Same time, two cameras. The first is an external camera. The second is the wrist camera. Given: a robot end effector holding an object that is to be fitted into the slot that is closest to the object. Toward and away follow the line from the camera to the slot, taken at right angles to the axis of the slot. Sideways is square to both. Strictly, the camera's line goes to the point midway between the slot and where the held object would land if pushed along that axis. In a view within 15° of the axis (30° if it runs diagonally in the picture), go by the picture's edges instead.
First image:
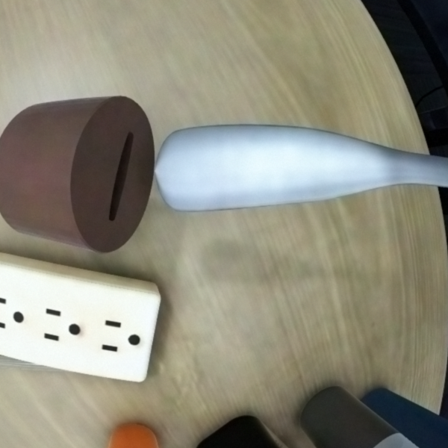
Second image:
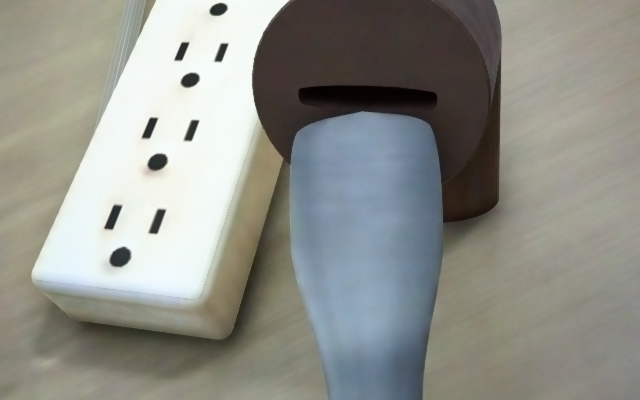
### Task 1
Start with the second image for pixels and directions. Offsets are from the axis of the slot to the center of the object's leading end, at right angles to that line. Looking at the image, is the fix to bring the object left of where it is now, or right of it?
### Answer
The fix is to bring it left.
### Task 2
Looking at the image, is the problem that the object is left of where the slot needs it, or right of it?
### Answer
It's right of it.
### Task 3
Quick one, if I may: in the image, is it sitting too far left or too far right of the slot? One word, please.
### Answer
right
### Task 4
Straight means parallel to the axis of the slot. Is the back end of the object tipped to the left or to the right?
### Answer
right
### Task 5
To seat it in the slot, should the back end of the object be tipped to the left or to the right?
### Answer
left
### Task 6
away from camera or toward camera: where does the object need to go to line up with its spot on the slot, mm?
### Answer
away from camera, 3 mm
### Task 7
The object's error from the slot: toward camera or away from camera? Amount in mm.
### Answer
Toward camera, 3 mm.
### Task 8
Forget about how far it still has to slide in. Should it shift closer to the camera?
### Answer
No
